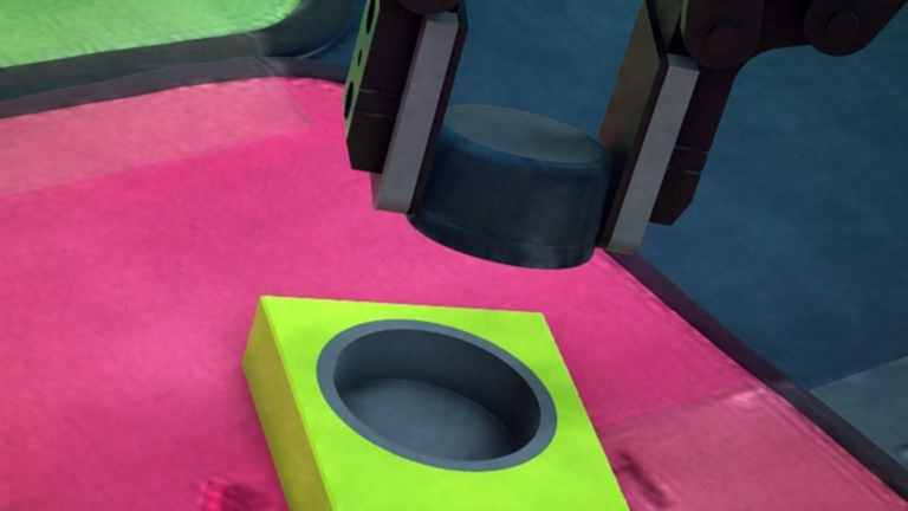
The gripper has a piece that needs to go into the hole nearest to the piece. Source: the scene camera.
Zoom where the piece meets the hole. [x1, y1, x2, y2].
[240, 21, 730, 511]
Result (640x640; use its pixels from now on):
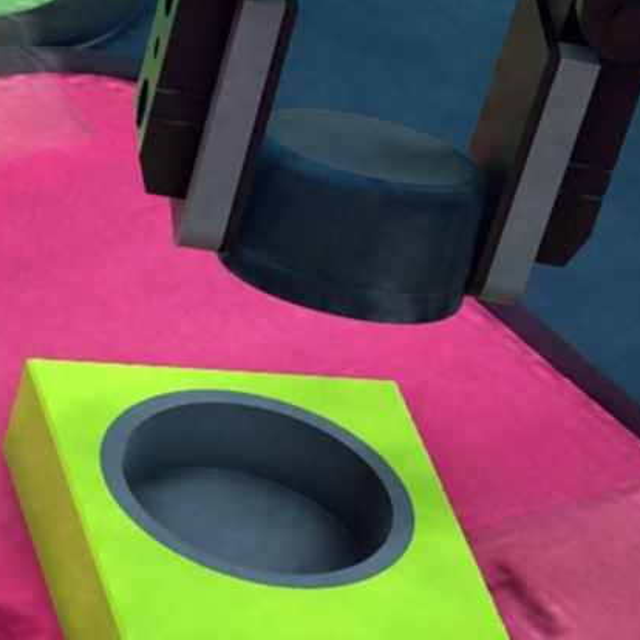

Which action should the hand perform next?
Swing the piece's tail end 4° right and 14° toward the camera, pivoting on its leading end. Shift the piece 1.8 mm left and 7.9 mm toward the camera. Then push it straight in.

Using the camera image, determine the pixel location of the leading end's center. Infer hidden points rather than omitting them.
[337, 279]

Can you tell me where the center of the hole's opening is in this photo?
[258, 486]

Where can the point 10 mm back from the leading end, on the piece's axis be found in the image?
[355, 204]

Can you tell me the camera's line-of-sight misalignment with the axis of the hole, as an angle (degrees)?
56°

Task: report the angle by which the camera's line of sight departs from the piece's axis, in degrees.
73°

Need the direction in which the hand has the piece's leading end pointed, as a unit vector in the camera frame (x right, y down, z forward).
[-0.22, 0.93, 0.30]

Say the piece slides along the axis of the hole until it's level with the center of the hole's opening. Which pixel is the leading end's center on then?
[281, 457]

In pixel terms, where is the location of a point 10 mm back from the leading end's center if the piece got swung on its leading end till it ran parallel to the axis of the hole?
[357, 213]
